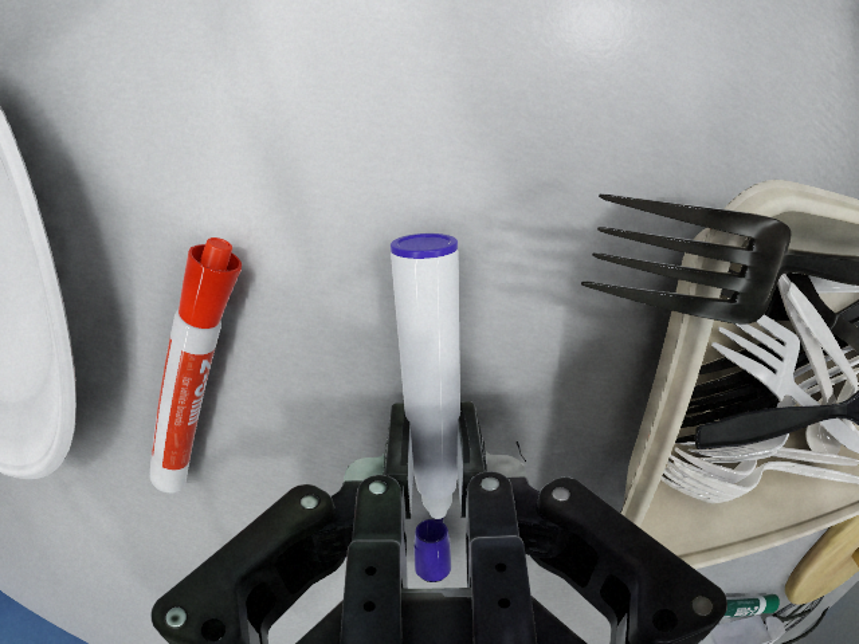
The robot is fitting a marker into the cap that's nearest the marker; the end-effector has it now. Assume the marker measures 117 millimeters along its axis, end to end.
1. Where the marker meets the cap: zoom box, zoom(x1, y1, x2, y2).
zoom(350, 460, 490, 600)
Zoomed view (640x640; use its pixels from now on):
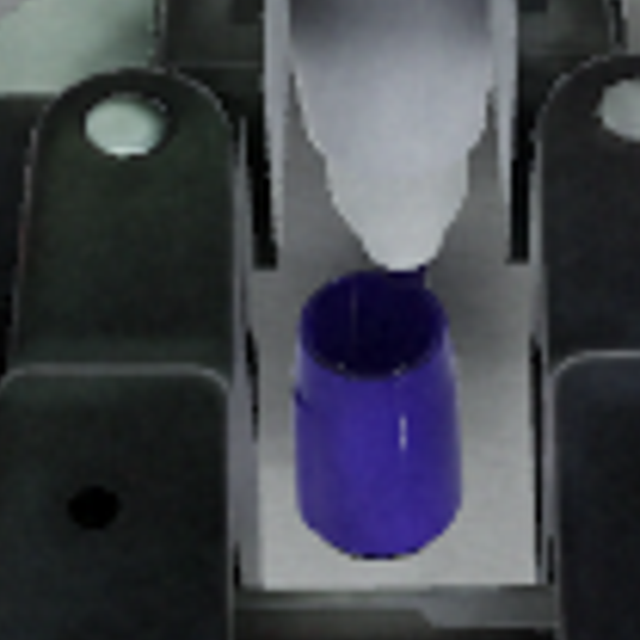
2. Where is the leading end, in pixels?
[408, 280]
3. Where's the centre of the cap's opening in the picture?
[372, 324]
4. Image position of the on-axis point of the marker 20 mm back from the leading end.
[401, 136]
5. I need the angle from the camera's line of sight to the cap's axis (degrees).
39 degrees
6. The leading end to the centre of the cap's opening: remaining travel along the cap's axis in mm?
13 mm
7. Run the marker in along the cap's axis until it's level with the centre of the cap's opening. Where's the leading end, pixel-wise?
[410, 363]
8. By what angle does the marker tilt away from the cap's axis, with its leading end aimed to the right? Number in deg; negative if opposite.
1
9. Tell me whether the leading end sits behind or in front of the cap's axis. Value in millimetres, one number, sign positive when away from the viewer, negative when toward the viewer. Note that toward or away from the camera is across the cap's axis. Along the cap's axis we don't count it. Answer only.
-5
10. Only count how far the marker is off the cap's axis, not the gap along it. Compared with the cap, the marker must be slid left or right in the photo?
Left
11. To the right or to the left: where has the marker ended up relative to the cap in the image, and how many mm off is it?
To the right, 4 mm
